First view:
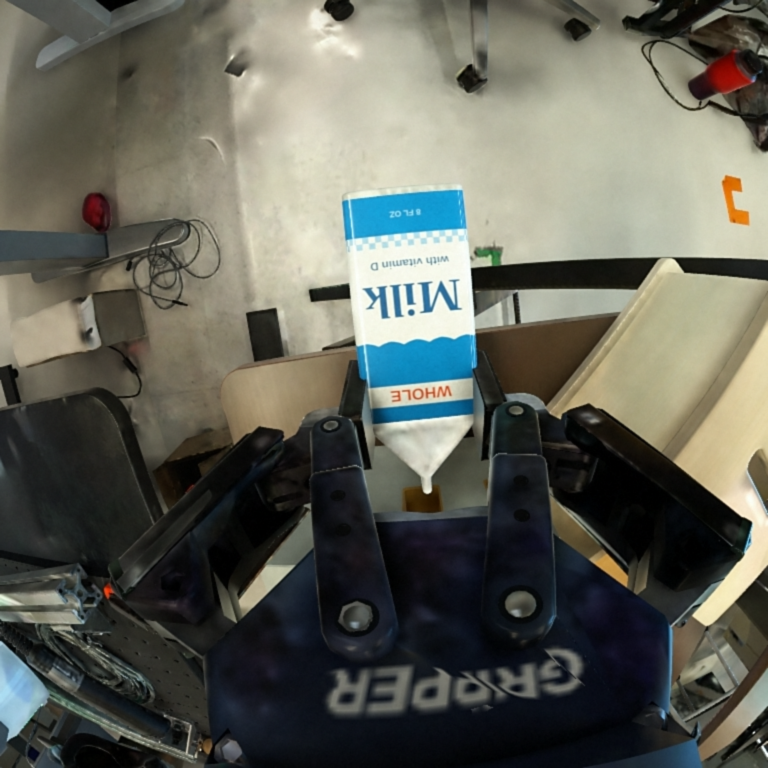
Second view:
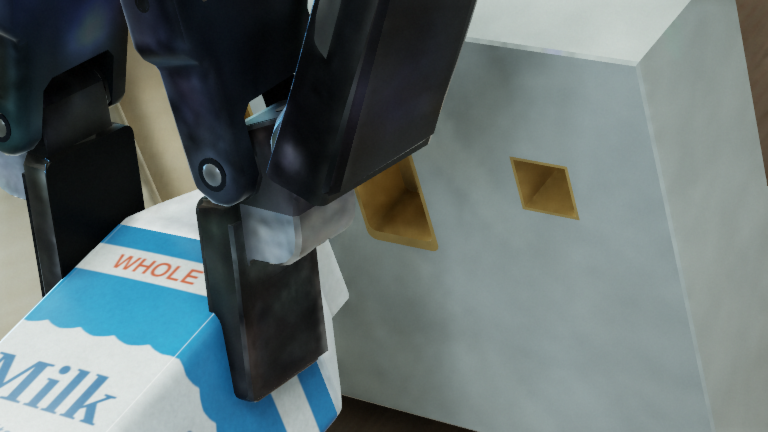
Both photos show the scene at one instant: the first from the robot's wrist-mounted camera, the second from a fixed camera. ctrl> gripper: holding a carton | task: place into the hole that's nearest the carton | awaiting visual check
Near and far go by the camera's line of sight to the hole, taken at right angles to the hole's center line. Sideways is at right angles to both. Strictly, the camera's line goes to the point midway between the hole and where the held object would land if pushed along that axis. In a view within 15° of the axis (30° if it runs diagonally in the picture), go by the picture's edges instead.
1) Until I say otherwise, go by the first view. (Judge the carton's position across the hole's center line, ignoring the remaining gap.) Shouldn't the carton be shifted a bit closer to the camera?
Yes

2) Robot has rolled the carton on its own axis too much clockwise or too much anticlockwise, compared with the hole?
anticlockwise

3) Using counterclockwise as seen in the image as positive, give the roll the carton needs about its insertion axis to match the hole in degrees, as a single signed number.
-2

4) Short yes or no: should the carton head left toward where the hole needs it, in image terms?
Yes

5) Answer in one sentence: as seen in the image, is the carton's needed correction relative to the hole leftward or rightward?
Its needed correction is leftward.

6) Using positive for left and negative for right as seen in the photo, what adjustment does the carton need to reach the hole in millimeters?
+1.9 mm
